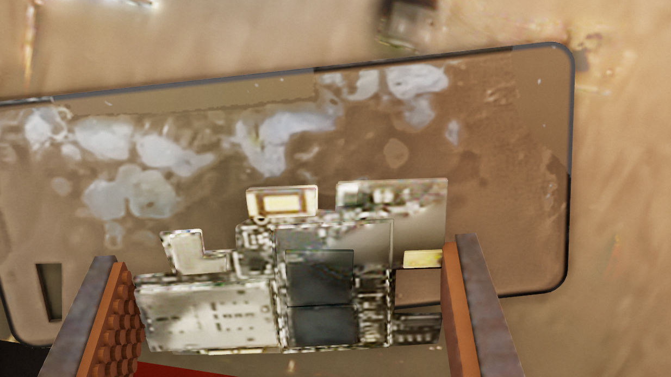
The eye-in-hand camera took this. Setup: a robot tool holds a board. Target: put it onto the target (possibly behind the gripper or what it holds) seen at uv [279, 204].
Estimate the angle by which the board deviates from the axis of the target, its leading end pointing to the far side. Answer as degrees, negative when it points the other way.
-17.9
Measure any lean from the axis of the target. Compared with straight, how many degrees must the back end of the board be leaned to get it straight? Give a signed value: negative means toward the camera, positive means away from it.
-17.9°
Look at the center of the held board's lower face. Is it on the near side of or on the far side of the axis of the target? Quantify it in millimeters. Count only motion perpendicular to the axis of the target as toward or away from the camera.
0.5 mm to the far side
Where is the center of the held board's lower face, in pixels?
(288, 273)
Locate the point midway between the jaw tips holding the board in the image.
(291, 254)
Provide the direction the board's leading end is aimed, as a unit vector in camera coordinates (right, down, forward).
[-0.01, -0.59, 0.81]
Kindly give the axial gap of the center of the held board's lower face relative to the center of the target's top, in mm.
41.5
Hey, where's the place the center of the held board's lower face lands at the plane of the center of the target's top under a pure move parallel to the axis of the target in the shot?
(293, 207)
